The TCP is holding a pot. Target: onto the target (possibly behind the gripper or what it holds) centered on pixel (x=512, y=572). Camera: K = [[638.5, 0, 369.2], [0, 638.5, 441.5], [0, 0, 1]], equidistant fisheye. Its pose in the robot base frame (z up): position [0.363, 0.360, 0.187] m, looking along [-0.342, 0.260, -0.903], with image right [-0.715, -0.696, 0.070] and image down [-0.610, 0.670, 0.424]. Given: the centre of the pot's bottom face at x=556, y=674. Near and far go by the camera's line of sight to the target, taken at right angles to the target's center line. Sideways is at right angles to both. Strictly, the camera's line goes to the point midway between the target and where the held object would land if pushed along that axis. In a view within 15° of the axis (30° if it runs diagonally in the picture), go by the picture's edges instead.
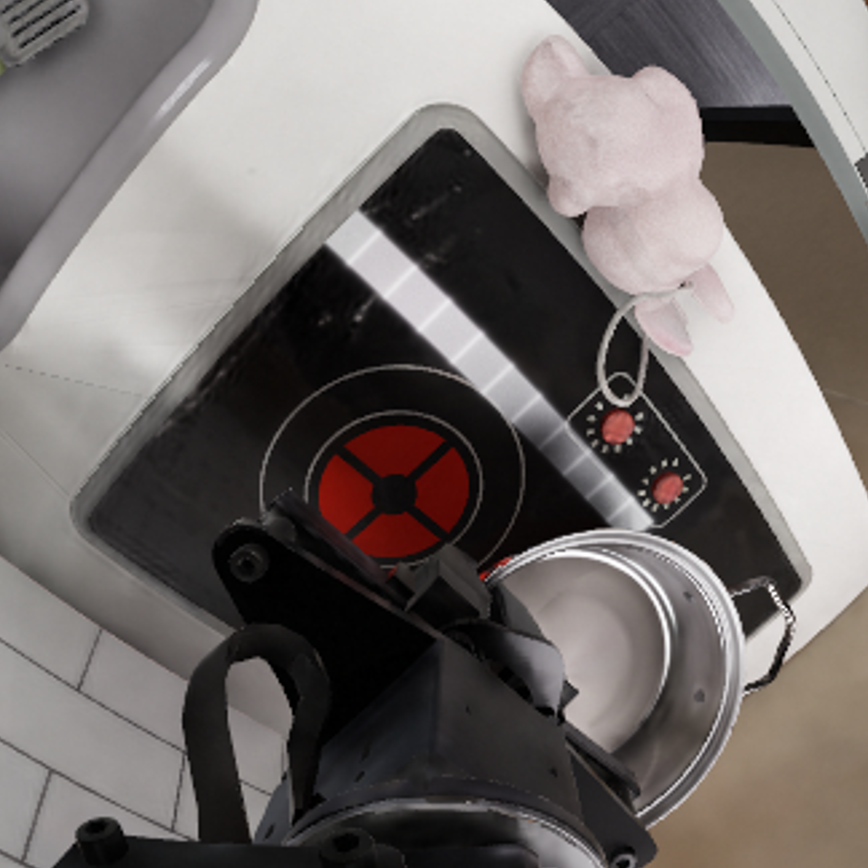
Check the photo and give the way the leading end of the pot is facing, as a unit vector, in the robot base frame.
[-0.30, 0.27, -0.91]

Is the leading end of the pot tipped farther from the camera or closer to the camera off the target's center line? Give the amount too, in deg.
farther, 22°

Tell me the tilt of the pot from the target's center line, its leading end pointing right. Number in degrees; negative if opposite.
-9

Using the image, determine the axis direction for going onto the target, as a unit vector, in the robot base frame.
[0.00, 0.00, -1.00]

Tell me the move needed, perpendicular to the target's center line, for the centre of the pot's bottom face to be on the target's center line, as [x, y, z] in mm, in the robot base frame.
[-0.7, 0.7, 0.0]

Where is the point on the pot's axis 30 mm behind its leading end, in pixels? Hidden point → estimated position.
x=590, y=714

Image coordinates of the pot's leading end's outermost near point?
x=501, y=565

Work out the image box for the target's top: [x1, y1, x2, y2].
[79, 116, 805, 795]

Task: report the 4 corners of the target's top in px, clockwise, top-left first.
x=449, y=116, x=805, y=583, x=526, y=795, x=79, y=524

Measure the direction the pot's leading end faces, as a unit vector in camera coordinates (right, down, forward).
[-0.04, -0.02, 1.00]

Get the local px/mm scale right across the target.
2.7

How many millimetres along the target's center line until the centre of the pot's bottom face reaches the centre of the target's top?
54.5 mm

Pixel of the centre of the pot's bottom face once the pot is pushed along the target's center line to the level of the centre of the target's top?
x=512, y=570
